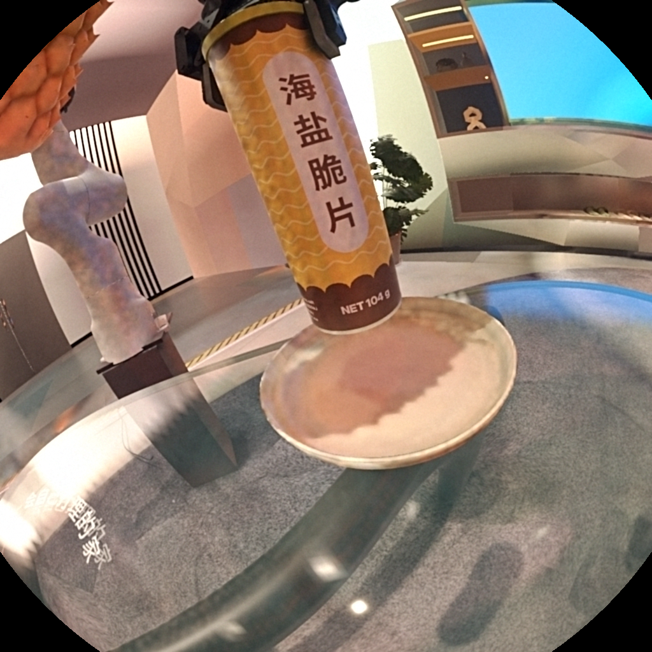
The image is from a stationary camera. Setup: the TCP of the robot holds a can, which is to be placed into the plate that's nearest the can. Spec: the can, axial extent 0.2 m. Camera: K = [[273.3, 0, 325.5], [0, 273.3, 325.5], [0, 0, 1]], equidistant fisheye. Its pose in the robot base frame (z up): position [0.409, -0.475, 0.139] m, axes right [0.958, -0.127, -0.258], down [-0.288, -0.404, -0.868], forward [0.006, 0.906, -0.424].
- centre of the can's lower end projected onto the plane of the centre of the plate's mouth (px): (365, 347)

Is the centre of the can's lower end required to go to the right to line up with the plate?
yes

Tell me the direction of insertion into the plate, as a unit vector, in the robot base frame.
[0.00, 0.00, -1.00]

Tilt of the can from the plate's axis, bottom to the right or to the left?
right

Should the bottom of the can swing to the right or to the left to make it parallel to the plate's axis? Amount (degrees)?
left, 3 deg
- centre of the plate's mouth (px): (383, 349)
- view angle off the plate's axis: 57 deg
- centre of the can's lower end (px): (355, 305)
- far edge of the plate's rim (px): (370, 302)
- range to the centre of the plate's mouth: 20.8 cm
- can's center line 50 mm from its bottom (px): (335, 240)

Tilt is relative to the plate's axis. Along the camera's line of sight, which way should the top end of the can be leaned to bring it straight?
Away from the camera

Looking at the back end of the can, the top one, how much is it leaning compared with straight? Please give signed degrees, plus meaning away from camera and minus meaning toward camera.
-7°
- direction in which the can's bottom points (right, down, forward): [0.31, 0.79, 0.53]

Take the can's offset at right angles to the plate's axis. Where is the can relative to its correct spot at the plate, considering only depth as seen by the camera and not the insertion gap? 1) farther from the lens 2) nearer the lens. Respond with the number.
1

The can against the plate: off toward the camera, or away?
away

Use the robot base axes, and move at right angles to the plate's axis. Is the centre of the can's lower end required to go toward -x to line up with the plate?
no

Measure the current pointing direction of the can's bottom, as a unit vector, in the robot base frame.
[0.07, 0.12, -0.99]

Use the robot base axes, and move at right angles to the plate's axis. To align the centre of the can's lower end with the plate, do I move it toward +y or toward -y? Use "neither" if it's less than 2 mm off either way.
-y
